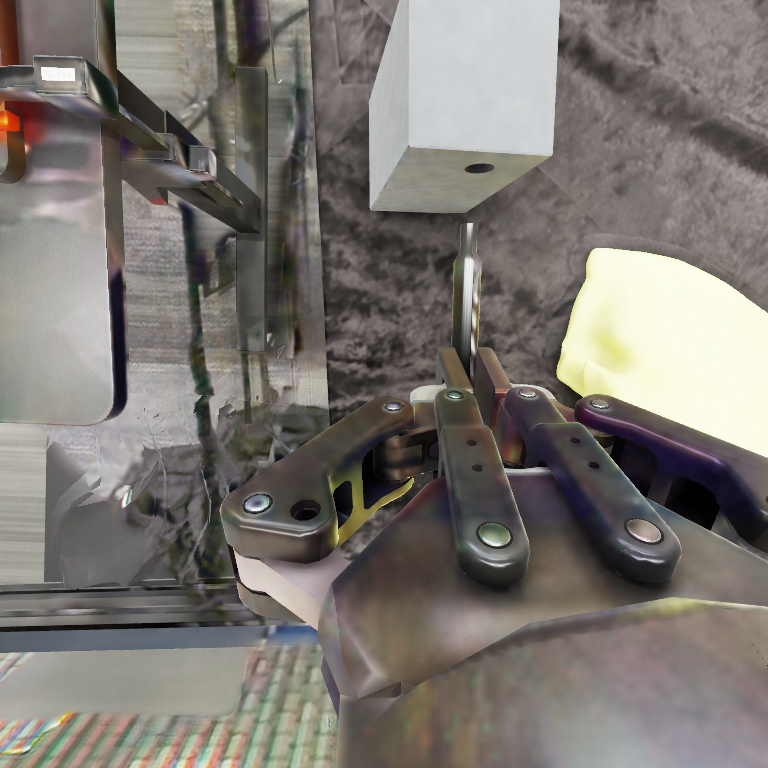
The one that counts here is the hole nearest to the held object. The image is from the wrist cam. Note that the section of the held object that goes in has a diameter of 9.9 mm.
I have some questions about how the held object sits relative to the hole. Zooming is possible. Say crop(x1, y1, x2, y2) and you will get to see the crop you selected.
crop(370, 110, 590, 330)
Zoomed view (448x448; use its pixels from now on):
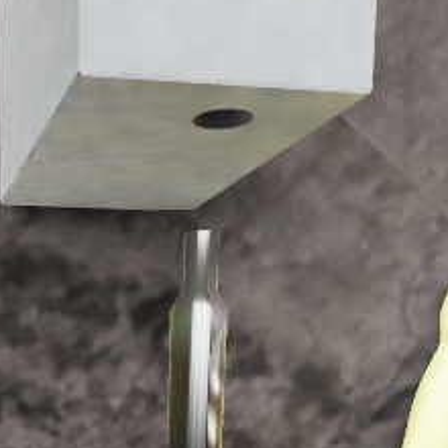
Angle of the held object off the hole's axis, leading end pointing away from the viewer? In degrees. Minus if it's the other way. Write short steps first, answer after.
If it were straight, the held object would be seen about 79° from end-on
It's seen about 83° from end-on
Its rear end leans 83 - 79 = 4° away from the viewer, so its leading end points toward the viewer
So: -4
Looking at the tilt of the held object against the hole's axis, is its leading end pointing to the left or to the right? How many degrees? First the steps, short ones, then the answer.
Leading end at (201, 232)
30 mm back along its center line: (195, 404)
If it were straight, that would be at (198, 405)
The difference has a component of 3.2 px to the left
At about 5.58 px/mm, that's 3.2 / 5.58 = 0.6 mm
Its rear end leans asin(0.6 / 30) = 1° that way, so its leading end points to the right
So: Right, 1°
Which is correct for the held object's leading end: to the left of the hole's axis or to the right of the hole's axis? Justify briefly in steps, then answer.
Leading end at (201, 232), hole at (222, 119)
Gap along the axis ≈ 19.4 mm
Pushed straight in, it lands at (204, 115)
Its miss has a component of 18.4 px to the left
Scale that way ≈ 5.87 px/mm
Offset = 18.4 / 5.87 = 3.1 mm
So: Left
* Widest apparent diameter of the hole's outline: 62 px
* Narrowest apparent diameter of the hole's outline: 20 px
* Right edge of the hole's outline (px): (253, 117)
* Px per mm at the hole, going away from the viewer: 1.9
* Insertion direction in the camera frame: [-0.01, -0.99, -0.14]
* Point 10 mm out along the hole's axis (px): (221, 179)
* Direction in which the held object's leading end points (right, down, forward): [0.00, -0.98, -0.22]
